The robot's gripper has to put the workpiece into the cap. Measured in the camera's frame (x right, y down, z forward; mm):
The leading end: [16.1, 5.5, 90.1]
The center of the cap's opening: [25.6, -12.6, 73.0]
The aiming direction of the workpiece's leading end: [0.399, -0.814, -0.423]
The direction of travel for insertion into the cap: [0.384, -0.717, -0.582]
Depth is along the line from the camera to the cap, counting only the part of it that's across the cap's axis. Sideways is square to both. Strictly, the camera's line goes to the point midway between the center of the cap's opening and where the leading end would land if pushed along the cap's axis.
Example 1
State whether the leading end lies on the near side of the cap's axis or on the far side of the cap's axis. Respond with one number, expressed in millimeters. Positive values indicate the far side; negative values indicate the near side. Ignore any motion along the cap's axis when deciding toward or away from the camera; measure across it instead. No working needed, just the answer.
+1.9
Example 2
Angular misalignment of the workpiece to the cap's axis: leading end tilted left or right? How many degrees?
left, 4°
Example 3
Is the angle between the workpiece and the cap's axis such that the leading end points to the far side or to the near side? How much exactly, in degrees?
far side, 10°
